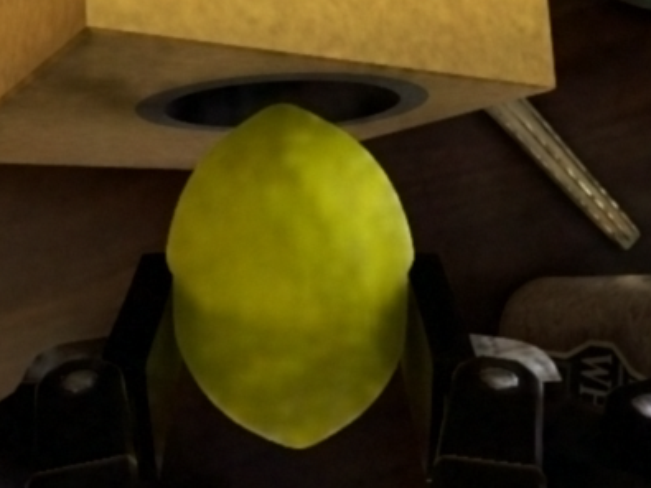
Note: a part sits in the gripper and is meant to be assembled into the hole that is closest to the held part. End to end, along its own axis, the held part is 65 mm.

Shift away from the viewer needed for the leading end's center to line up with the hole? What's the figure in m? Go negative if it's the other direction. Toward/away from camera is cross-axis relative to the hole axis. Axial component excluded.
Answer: +0.0150

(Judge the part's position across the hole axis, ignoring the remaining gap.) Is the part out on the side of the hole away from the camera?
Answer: No

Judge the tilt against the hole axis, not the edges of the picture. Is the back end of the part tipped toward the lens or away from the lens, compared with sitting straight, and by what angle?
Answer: Away from the lens, 8.0°

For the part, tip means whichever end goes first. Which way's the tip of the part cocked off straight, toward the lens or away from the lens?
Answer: Toward
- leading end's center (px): (281, 103)
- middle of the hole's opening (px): (281, 107)
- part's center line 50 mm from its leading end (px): (293, 368)
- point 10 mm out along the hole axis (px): (284, 155)
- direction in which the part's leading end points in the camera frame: [-0.05, -1.00, 0.00]
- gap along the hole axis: 0.0023 m
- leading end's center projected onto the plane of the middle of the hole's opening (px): (280, 91)
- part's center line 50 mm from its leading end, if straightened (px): (294, 375)
